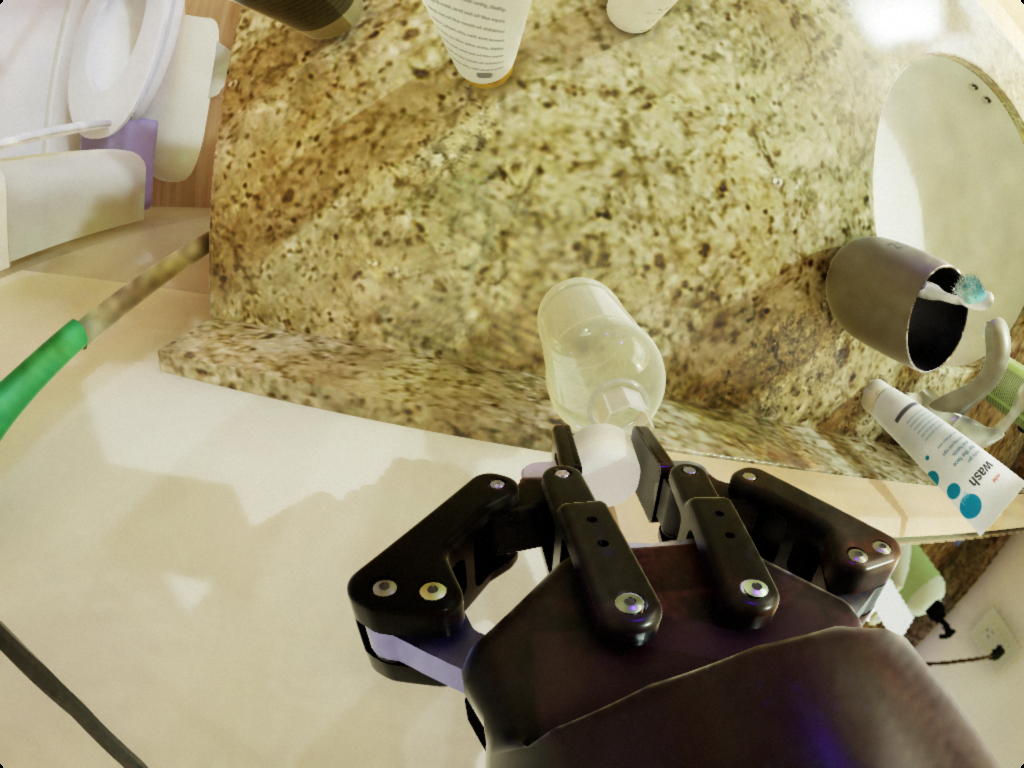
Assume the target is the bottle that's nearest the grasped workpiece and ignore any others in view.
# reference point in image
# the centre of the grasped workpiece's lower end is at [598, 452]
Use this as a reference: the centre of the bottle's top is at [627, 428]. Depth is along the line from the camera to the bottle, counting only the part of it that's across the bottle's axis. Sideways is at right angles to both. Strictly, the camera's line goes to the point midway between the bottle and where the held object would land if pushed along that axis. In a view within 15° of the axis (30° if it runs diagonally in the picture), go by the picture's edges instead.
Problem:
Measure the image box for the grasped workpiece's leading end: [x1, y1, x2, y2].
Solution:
[564, 423, 632, 479]

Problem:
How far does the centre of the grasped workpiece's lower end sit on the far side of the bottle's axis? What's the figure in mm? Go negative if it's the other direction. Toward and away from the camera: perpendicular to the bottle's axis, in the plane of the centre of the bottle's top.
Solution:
3.3

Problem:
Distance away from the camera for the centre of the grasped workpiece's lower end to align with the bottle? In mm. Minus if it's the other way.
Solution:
-3.3

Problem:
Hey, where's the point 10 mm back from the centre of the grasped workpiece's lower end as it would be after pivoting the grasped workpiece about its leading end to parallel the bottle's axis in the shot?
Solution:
[602, 467]

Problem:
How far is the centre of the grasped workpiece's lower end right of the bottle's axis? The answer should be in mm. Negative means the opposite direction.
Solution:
-14.1

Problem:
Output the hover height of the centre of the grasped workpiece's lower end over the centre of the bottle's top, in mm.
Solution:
4.4

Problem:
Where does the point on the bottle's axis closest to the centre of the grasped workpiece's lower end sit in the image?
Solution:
[630, 434]

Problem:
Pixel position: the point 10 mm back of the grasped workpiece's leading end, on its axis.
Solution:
[602, 467]

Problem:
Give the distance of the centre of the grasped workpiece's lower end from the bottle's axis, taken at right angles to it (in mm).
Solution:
14.5
